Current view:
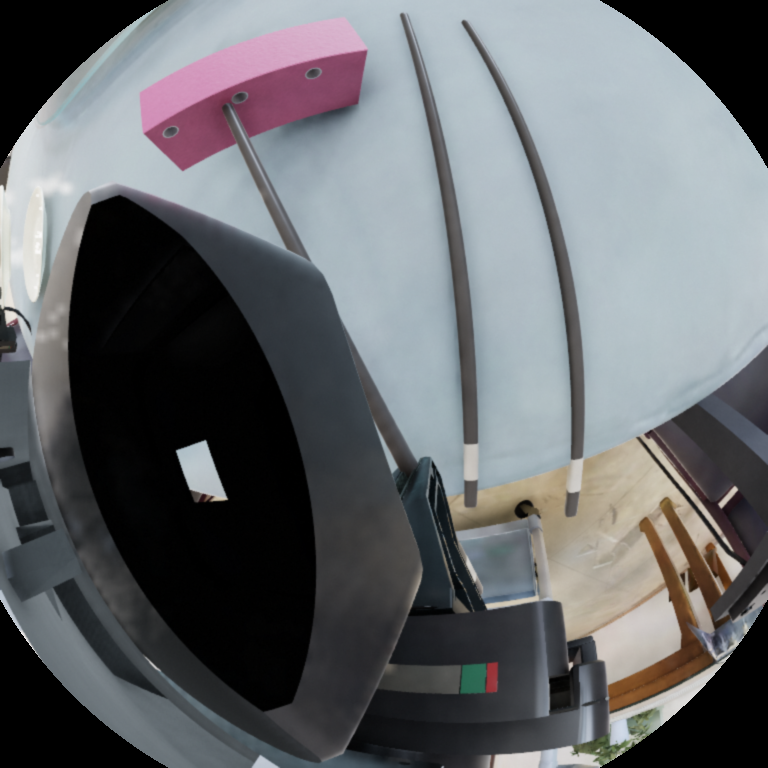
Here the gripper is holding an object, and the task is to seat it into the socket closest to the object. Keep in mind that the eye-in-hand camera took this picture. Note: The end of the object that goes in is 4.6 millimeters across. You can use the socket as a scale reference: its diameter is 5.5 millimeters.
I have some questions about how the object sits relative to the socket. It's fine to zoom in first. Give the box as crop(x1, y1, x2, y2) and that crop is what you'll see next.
crop(180, 80, 280, 180)
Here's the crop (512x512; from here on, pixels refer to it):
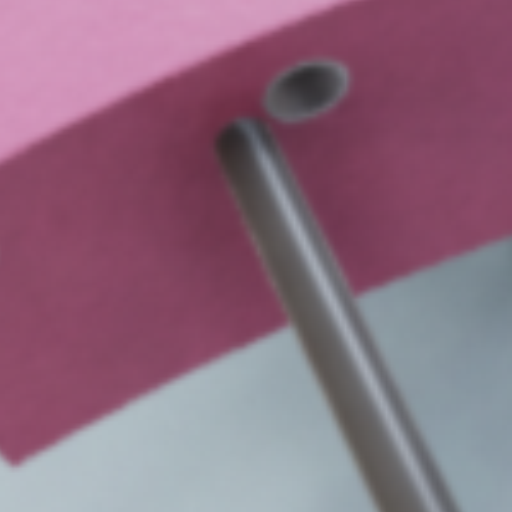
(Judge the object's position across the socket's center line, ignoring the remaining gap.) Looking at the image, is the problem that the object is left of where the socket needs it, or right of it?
It's left of it.
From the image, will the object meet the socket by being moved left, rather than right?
No
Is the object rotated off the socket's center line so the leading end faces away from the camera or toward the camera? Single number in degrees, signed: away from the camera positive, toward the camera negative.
-3.6
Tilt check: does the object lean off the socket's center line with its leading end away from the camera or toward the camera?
toward
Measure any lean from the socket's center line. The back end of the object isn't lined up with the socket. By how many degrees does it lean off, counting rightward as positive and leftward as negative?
+5.0°
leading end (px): [237, 131]
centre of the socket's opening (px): [306, 90]
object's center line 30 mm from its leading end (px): [366, 402]
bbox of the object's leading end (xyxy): [209, 110, 265, 151]
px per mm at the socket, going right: 14.0
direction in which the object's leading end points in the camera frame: [-0.43, -0.85, -0.32]
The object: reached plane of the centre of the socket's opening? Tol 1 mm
yes
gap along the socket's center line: 0.8 mm
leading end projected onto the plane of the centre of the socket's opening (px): [235, 124]
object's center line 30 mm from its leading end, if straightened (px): [325, 405]
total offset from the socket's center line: 5.6 mm
